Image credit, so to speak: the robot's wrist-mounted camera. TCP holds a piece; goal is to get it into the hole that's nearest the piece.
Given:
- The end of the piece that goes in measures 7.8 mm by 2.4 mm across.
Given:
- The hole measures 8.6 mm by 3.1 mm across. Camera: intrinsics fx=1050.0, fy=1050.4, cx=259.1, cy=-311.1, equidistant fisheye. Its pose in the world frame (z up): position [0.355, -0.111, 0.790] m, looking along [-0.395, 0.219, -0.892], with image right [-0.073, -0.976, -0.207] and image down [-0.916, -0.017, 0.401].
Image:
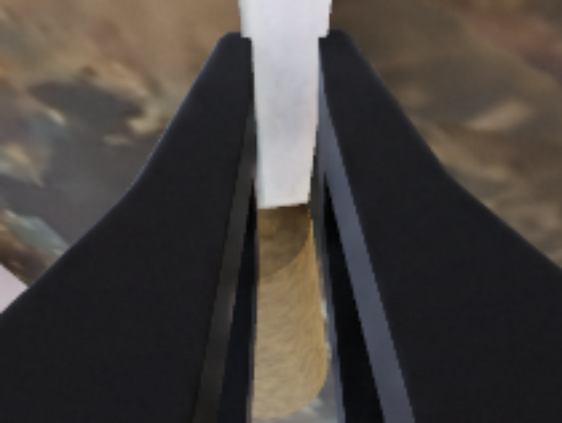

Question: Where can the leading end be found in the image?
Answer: (282, 201)

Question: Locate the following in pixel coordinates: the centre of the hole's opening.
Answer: (239, 226)

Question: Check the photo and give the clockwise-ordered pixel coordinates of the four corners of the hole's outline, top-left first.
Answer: (208, 212), (277, 220), (272, 240), (202, 232)

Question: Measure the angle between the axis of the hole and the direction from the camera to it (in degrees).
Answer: 38

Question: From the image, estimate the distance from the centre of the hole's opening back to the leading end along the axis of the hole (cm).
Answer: 0.4

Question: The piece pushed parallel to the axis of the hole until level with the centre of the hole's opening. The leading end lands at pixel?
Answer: (285, 220)

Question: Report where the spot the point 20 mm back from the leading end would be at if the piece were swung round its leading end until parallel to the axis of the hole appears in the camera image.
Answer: (266, 84)

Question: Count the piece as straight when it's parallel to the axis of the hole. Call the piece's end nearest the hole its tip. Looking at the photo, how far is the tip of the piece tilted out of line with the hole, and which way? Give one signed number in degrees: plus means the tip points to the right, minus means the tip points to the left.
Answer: -5°

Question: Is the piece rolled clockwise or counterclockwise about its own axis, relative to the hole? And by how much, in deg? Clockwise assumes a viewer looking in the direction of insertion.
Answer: 11 degrees counterclockwise

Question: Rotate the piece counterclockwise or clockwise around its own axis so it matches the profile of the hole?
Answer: clockwise

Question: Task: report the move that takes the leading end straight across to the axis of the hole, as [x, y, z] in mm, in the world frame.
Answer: [-0.1, 5.2, 1.6]

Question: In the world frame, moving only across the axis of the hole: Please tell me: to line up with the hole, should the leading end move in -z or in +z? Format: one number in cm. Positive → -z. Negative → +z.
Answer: -0.2

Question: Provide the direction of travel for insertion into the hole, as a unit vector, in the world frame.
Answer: [-1.00, -0.03, 0.00]
